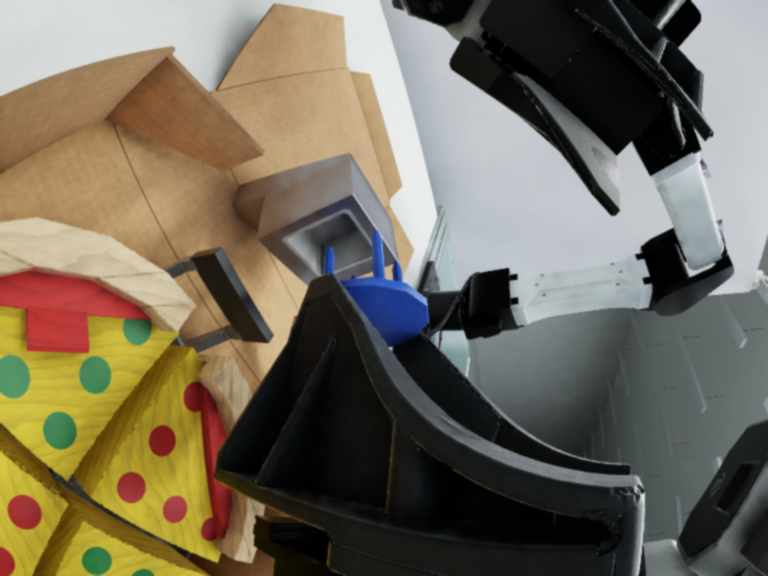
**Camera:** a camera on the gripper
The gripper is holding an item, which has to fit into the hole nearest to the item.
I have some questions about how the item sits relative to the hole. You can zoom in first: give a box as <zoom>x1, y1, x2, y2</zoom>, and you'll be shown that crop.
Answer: <zoom>230, 180, 440, 390</zoom>
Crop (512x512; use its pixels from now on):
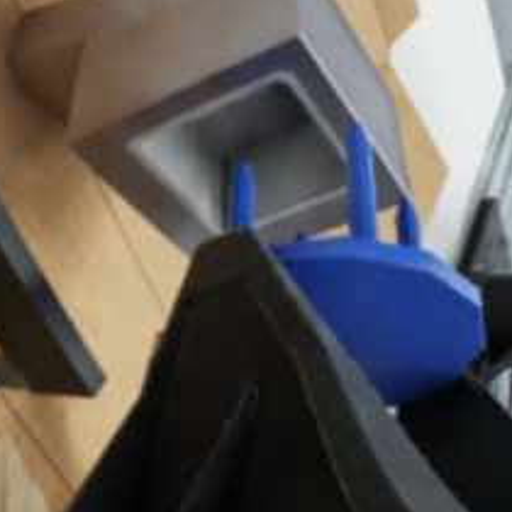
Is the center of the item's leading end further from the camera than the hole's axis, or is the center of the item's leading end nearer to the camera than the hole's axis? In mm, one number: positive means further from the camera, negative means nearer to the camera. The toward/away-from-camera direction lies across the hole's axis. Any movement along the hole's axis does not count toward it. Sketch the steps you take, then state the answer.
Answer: Leading end at (326, 183), hole at (250, 163)
Gap along the axis ≈ 5.0 mm
Pushed straight in, it lands at (324, 165)
Its miss has a component of 6.7 px further from the camera
Scale that way ≈ 3.37 px/mm
Offset = 6.7 / 3.37 = 2.0 mm
Answer: +2.0
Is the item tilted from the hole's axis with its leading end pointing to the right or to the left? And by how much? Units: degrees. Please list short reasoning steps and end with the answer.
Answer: Leading end at (326, 183)
30 mm back along its center line: (331, 310)
If it were straight, that would be at (339, 310)
The difference has a component of 8.6 px to the left
At about 5.63 px/mm, that's 8.6 / 5.63 = 1.5 mm
Its back end leans asin(1.5 / 30) = 3° that way, so its leading end points to the right
Answer: 3° right
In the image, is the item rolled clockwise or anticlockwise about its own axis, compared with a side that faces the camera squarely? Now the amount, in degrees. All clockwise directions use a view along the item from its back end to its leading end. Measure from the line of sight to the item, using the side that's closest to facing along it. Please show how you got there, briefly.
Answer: Across its leading end, its midline runs from (267, 204) to (388, 162)
Square to the camera, that would run from (259, 186) to (393, 181)
So it's rolled about 25° anticlockwise
Answer: 25° anticlockwise
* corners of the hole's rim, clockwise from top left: (135, 145), (283, 77), (359, 181), (224, 234)
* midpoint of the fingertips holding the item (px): (371, 299)
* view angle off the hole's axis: 47°
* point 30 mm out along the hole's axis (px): (254, 286)
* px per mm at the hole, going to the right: 5.0
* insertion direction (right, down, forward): [-0.11, -0.81, 0.58]
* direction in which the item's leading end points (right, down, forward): [-0.06, -0.81, 0.59]
